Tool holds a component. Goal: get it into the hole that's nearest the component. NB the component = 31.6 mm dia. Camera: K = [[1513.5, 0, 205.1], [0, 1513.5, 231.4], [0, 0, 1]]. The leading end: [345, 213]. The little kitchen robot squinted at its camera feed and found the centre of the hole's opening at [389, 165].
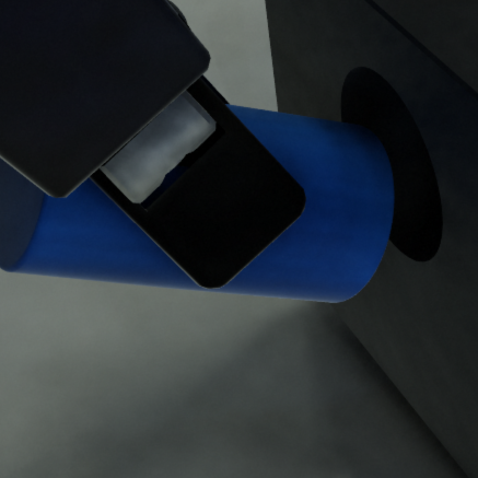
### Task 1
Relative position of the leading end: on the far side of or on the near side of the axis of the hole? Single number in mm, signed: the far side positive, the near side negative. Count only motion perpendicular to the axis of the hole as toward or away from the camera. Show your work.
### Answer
Leading end at [345, 213], hole at [389, 165]
Gap along the axis ≈ 9.7 mm
Pushed straight in, it lands at [395, 195]
Its miss has a component of 5.0 px to the far side
Scale that way ≈ 2.08 px/mm
Offset = 5.0 / 2.08 = 2.4 mm
=> +2.4
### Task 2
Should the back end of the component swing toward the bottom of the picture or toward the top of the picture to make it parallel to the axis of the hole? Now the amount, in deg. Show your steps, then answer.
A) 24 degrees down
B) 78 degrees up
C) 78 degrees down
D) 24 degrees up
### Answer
Leading end at [345, 213]
50 mm back along its center line: [76, 179]
If it were straight, that would be at [77, 316]
The difference has a component of 125.9 px toward the top of the picture
At about 6.18 px/mm, that's 125.9 / 6.18 = 20.4 mm
Its back end leans asin(20.4 / 50) = 24° that way, so its leading end points toward the bottom of the picture
=> A
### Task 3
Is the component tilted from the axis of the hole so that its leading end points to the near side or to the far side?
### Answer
Far side
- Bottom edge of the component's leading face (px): [346, 303]
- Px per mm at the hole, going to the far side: 2.1
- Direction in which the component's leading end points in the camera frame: [0.89, 0.10, 0.44]
